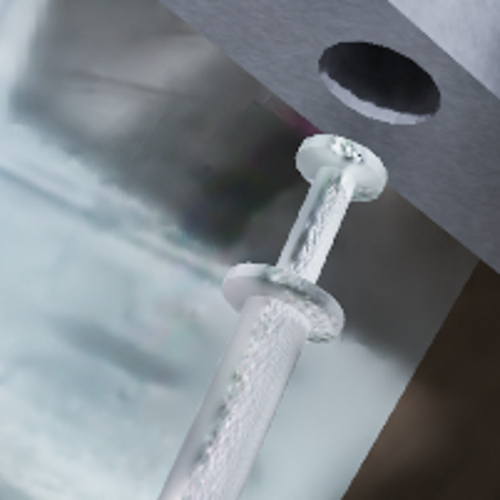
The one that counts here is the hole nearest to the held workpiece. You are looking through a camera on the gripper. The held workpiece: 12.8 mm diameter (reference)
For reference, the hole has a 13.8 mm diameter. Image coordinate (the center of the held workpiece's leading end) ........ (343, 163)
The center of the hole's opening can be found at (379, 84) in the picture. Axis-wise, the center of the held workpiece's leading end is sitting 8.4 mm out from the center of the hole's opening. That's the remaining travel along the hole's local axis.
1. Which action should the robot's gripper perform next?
Shift the held workpiece 3.9 mm towards the camera. Then push it straight in.
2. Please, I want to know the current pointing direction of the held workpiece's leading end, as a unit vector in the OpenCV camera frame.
[0.36, -0.83, 0.43]
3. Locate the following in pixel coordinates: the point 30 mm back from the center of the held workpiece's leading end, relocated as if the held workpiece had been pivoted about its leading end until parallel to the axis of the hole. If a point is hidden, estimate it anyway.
(236, 408)
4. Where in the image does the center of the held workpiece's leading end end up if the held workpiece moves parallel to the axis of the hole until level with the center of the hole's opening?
(370, 101)
